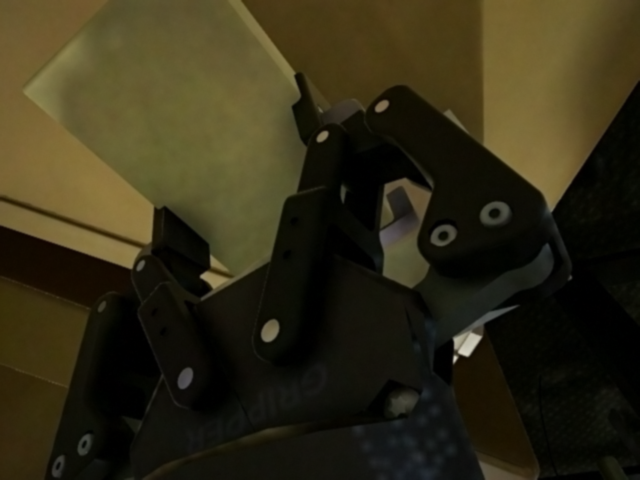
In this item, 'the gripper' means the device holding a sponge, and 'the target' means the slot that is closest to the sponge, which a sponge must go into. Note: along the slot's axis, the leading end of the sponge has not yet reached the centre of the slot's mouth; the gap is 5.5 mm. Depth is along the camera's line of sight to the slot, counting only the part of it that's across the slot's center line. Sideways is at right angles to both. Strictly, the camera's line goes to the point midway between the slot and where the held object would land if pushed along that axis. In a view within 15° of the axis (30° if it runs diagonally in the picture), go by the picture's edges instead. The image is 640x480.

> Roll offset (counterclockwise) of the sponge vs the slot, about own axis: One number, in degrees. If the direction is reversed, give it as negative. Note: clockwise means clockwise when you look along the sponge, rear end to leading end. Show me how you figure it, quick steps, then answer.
Across its leading end, its midline runs from (264, 284) to (390, 205)
Matched to the slot, that would run from (264, 284) to (390, 205)
So it's rolled about 0°
Final answer: 0
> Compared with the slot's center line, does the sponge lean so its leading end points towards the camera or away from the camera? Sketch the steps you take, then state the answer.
If it were straight, the sponge would be seen about 54° from end-on
It's seen about 58° from end-on
Its rear end leans 58 - 54 = 4° away from the camera, so its leading end points towards the camera
Final answer: Towards
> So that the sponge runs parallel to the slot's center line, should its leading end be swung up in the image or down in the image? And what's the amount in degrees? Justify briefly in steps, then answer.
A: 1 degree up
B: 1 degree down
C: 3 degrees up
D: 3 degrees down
Leading end at (324, 247)
50 mm back along its center line: (246, 164)
If it were straight, that would be at (243, 171)
The difference has a component of 7.4 px up in the image
At about 2.7 px/mm, that's 7.4 / 2.7 = 2.7 mm
Its rear end leans asin(2.7 / 50) = 3° that way, so its leading end points down in the image
Final answer: C
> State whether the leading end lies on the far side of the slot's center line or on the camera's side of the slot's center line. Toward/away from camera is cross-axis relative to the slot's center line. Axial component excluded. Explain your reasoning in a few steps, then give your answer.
Leading end at (324, 247), slot at (339, 248)
Gap along the axis ≈ 5.5 mm
Pushed straight in, it lands at (331, 254)
Its miss has a component of 2.4 px away from the camera
Scale that way ≈ 1.41 px/mm
Offset = 2.4 / 1.41 = 1.7 mm
Final answer: Far side
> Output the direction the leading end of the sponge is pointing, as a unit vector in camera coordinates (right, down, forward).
[0.59, 0.63, 0.51]
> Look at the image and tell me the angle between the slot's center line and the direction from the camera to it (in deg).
52
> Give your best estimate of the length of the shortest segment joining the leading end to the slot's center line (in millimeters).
4.5
